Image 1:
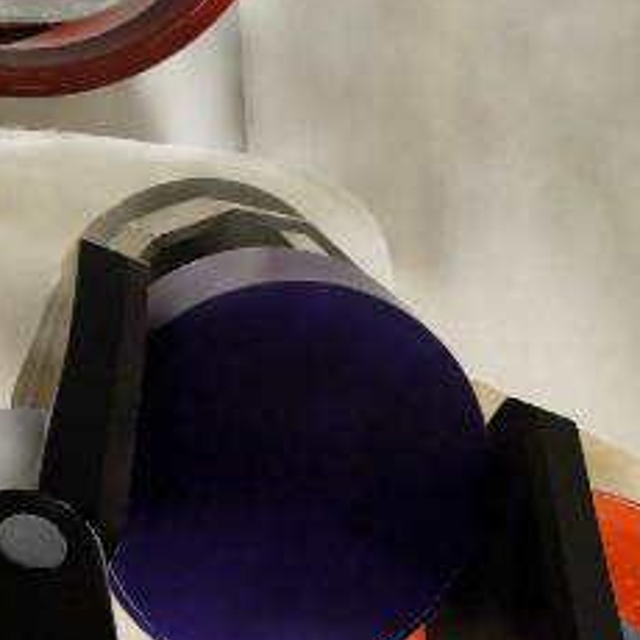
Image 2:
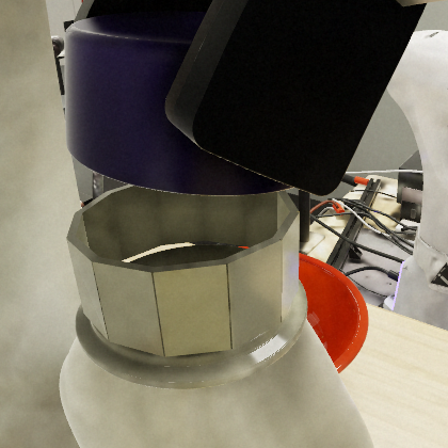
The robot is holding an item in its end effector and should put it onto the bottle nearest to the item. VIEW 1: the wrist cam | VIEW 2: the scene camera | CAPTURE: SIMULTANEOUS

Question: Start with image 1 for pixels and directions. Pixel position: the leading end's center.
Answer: [262, 438]

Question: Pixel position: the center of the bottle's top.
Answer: [241, 369]

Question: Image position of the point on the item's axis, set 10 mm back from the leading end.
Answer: [278, 466]

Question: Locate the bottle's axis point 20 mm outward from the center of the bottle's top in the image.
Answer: [300, 408]

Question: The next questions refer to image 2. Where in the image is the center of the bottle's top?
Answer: [181, 211]

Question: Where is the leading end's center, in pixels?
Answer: [202, 138]

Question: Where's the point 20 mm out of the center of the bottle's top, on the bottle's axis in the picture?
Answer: [166, 85]

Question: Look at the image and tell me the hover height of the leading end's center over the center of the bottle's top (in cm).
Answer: 1.06

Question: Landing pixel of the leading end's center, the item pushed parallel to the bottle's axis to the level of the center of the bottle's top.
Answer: [208, 201]

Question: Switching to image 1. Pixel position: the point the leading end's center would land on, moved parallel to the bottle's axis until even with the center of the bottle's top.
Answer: [233, 415]

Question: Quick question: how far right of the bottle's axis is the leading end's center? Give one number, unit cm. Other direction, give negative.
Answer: -0.10

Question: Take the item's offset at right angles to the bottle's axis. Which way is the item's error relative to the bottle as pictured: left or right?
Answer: Left

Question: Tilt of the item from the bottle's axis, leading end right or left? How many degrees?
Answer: 9 degrees right

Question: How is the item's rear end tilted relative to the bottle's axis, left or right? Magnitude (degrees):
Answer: 9 degrees left

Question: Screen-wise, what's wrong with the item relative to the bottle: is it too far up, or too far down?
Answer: It's too far down on the screen.

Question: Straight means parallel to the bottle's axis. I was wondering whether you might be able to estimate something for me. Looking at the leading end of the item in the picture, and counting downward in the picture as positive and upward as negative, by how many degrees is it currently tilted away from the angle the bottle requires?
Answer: -2°

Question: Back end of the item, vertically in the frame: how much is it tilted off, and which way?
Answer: 2°, down

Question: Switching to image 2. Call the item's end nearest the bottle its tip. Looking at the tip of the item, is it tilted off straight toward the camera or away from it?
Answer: Away

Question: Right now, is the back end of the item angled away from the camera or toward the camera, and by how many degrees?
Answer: Toward the camera, 4 degrees
